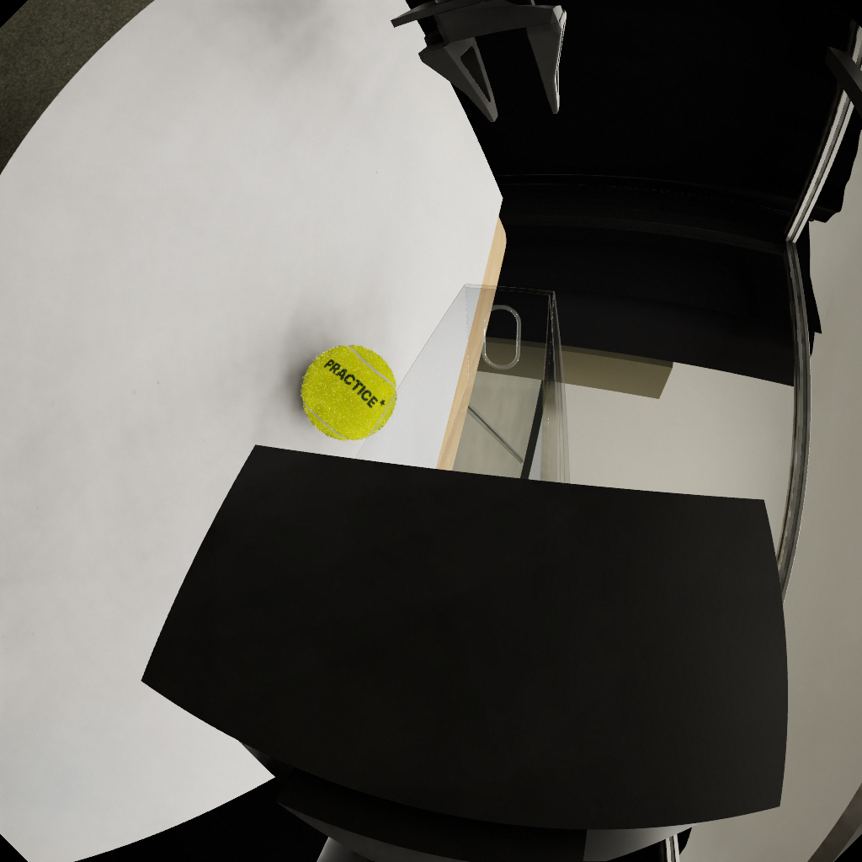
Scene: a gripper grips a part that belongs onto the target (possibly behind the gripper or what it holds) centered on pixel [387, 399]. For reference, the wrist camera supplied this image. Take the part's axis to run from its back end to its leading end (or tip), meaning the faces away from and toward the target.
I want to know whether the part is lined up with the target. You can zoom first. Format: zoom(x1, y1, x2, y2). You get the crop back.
zoom(130, 110, 660, 640)
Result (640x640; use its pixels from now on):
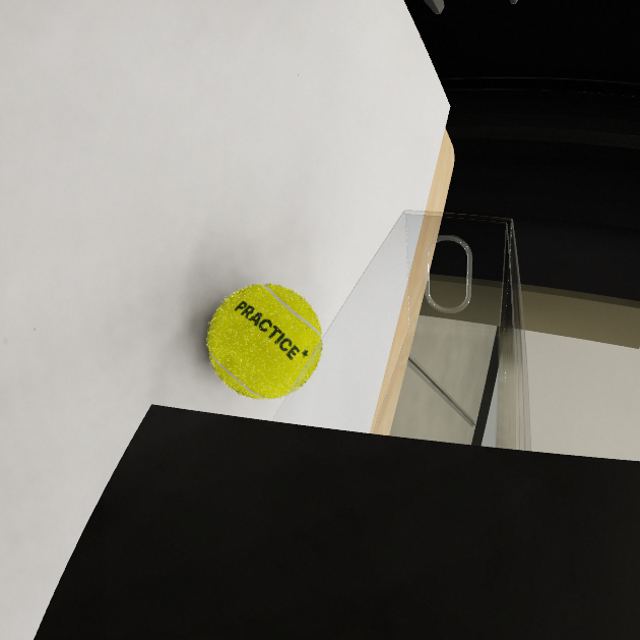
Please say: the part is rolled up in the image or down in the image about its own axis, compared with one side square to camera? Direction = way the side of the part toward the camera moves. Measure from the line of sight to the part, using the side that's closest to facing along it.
down
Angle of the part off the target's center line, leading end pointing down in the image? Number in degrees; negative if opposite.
+5.3
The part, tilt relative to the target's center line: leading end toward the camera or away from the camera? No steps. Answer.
toward
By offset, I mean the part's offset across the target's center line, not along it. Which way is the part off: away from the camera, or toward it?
away
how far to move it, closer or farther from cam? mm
closer, 2 mm
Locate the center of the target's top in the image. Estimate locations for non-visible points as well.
[311, 350]
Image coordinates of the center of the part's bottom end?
[366, 364]
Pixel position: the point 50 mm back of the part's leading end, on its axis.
[465, 372]
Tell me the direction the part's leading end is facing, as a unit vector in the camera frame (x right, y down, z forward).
[-0.97, -0.09, 0.23]
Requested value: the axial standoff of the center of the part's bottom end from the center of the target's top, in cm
3.3 cm
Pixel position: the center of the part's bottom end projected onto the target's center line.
[365, 359]
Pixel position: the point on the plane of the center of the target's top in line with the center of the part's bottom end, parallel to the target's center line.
[312, 354]
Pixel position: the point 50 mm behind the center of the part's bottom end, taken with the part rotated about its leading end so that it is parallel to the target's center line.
[460, 381]
